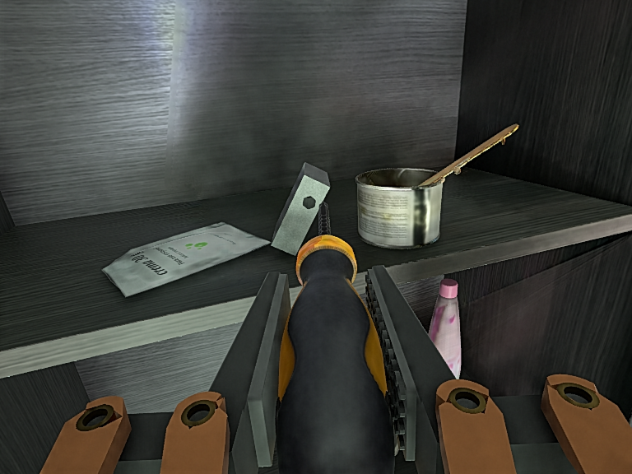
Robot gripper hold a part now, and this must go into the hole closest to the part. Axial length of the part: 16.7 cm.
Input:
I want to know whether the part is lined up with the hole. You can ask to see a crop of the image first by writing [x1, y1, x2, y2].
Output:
[270, 140, 370, 240]
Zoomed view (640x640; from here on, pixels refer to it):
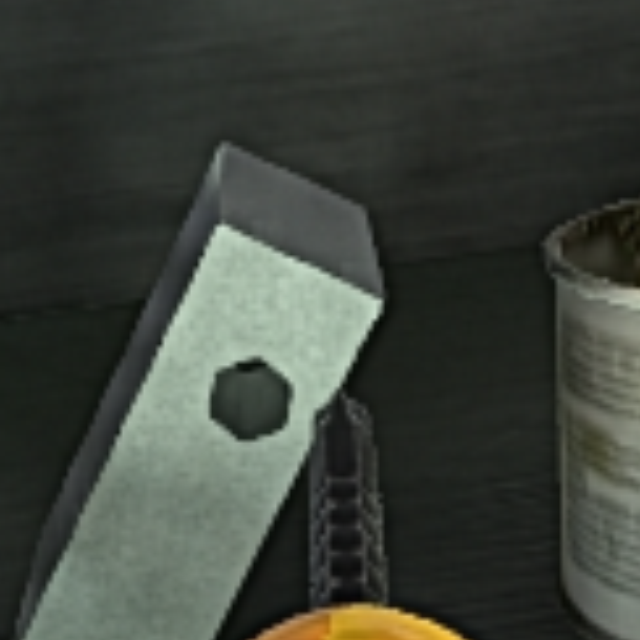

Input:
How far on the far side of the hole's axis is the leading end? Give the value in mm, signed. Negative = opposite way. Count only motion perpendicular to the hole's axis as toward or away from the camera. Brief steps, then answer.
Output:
Leading end at (339, 398), hole at (250, 400)
Gap along the axis ≈ 26.5 mm
Pushed straight in, it lands at (329, 328)
Its miss has a component of 66.2 px nearer to the camera
Scale that way ≈ 8.78 px/mm
Offset = 66.2 / 8.78 = 7.5 mm
So: -7.5

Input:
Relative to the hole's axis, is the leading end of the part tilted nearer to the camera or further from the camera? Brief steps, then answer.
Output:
Leading end at (339, 398)
30 mm back along its center line: (345, 525)
If it were straight, that would be at (352, 498)
The difference has a component of 27.1 px further from the camera
At about 10.96 px/mm, that's 27.1 / 10.96 = 2.5 mm
Its rear end leans asin(2.5 / 30) = 5° that way, so its leading end points nearer to the camera
So: nearer

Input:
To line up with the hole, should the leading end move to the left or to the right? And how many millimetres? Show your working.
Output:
Leading end at (339, 398), hole at (250, 400)
Gap along the axis ≈ 26.5 mm
Pushed straight in, it lands at (329, 328)
Its miss has a component of 83.8 px to the right
Scale that way ≈ 9.07 px/mm
Offset = 83.8 / 9.07 = 9.2 mm
So: left, 9.2 mm
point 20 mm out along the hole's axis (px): (250, 456)
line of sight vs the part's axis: 21°
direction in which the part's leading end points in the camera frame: [0.00, -0.46, 0.89]
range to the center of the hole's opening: 24.4 cm
